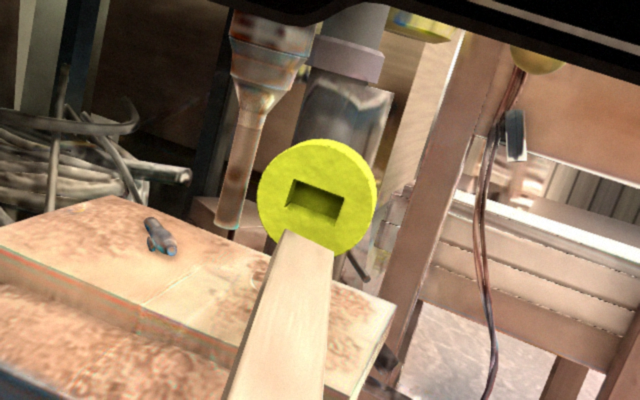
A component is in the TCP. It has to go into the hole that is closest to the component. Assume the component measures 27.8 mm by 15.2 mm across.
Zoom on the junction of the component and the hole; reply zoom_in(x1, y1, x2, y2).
zoom_in(170, 140, 430, 400)
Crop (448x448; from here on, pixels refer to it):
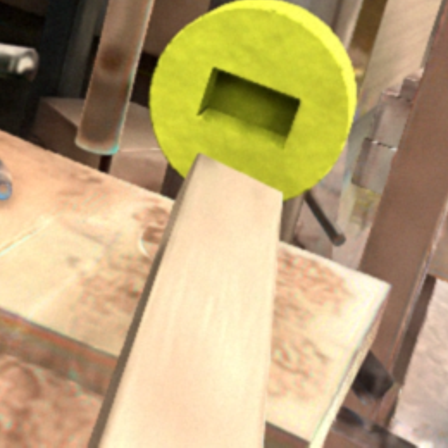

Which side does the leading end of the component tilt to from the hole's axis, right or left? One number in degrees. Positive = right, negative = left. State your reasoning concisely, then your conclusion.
Leading end at (230, 193)
50 mm back along its center line: (214, 266)
If it were straight, that would be at (191, 251)
The difference has a component of 22.1 px right
At about 3.96 px/mm, that's 22.1 / 3.96 = 5.6 mm
Its back end leans asin(5.6 / 50) = 6° that way, so its leading end points left
So: -6

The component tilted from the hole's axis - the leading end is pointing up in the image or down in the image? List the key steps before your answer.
Leading end at (230, 193)
50 mm back along its center line: (214, 266)
If it were straight, that would be at (191, 251)
The difference has a component of 13.4 px down in the image
At about 3.83 px/mm, that's 13.4 / 3.83 = 3.5 mm
Its back end leans asin(3.5 / 50) = 4° that way, so its leading end points up in the image
So: up

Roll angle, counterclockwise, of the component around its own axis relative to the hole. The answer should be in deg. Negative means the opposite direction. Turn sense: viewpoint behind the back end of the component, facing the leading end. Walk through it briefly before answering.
Across its leading end, its midline runs from (187, 173) to (272, 213)
Matched to the hole, that would run from (185, 178) to (274, 208)
So it's rolled about 7° clockwise
So: -7

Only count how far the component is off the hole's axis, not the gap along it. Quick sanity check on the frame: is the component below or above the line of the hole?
Below
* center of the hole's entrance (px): (248, 108)
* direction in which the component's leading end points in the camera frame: [0.05, -0.27, 0.96]
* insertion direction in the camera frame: [0.16, -0.20, 0.97]
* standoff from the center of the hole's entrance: 34.3 mm
